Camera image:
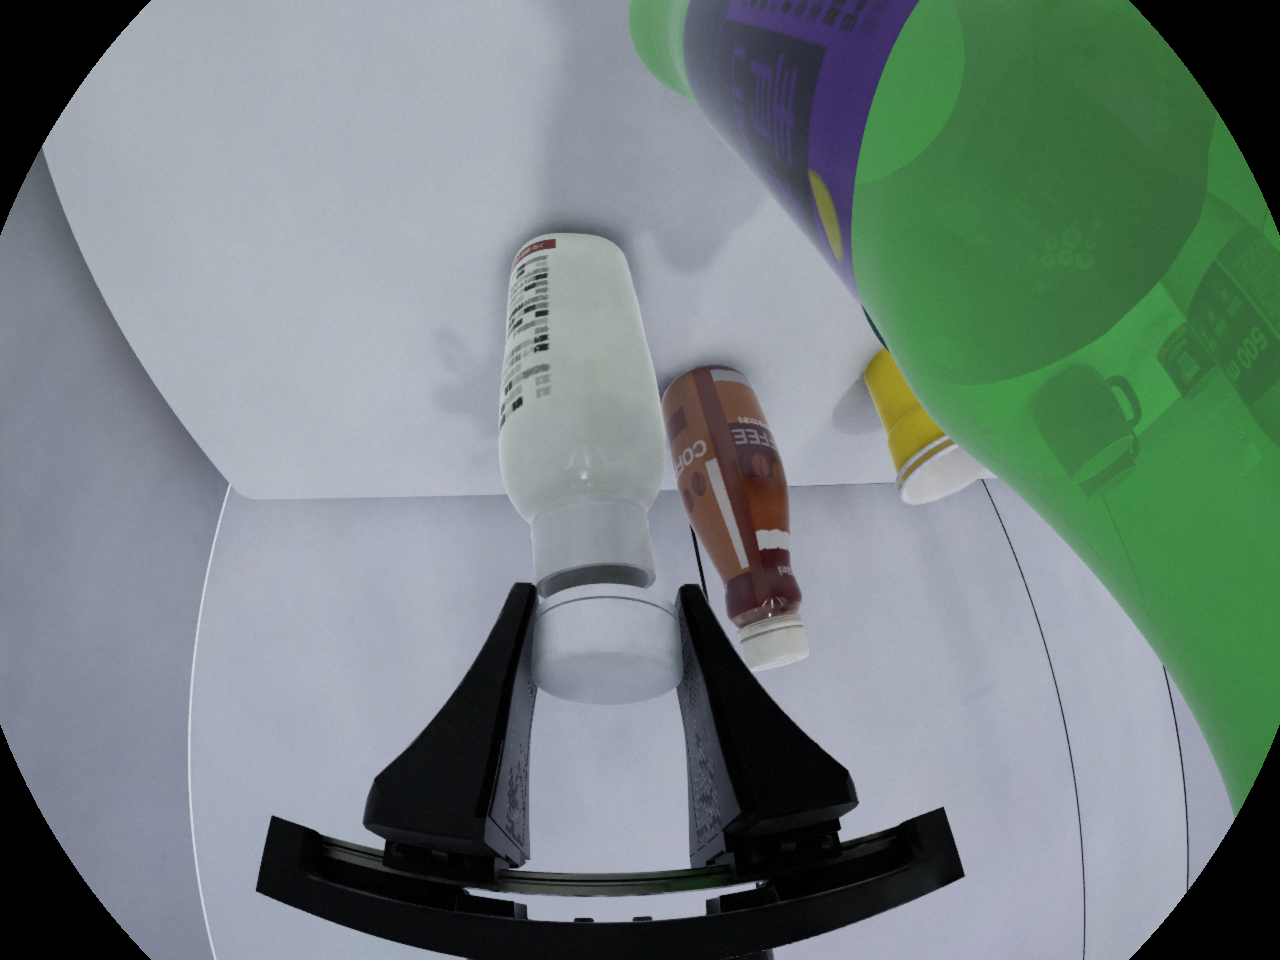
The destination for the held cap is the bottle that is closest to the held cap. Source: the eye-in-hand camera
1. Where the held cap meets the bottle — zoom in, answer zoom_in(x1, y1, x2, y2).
zoom_in(510, 510, 740, 740)
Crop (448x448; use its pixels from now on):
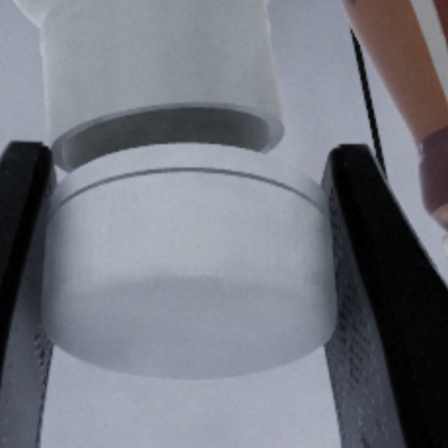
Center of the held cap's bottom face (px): (188, 221)
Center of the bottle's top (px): (167, 147)
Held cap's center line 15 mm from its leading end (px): (189, 319)
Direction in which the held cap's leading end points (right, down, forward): [-0.04, -0.69, 0.73]
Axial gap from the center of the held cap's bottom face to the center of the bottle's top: 10.6 mm
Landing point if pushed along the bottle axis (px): (179, 150)
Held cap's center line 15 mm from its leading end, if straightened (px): (202, 326)

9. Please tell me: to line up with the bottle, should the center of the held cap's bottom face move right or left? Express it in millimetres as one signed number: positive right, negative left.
-1.6

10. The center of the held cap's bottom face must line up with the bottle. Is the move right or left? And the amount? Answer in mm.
Left, 1.6 mm

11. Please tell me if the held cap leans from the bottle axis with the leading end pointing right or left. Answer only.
Right

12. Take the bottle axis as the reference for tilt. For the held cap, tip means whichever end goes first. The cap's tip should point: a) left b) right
a

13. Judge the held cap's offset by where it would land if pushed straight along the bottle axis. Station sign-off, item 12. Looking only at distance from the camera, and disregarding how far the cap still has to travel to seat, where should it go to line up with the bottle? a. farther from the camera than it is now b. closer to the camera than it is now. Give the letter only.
b

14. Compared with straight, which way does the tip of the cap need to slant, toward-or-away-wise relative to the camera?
Toward the camera

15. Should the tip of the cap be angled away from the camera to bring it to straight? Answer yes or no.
no
